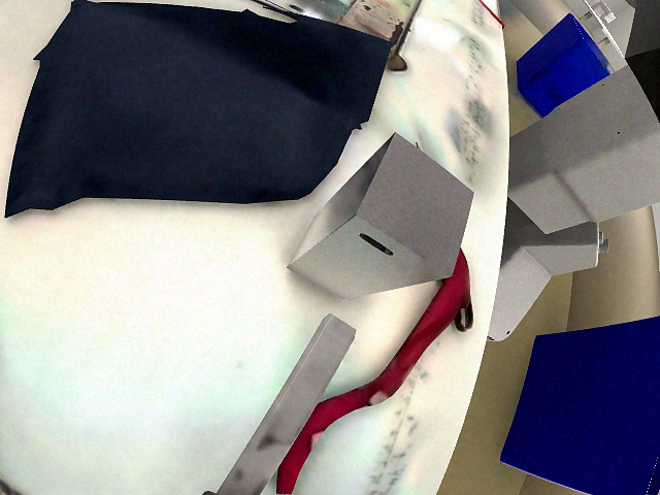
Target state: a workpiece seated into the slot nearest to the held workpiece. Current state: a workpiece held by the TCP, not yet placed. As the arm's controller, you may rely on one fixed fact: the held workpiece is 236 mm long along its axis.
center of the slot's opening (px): (376, 244)
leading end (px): (343, 321)
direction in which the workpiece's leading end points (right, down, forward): [0.49, -0.79, 0.36]
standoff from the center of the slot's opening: 27 mm
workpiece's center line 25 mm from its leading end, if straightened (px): (306, 399)
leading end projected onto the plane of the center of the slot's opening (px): (376, 245)
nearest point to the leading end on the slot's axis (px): (342, 321)
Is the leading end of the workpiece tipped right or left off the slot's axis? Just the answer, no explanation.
right
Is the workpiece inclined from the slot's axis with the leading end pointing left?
no
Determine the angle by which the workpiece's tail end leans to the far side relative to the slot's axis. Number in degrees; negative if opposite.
-1
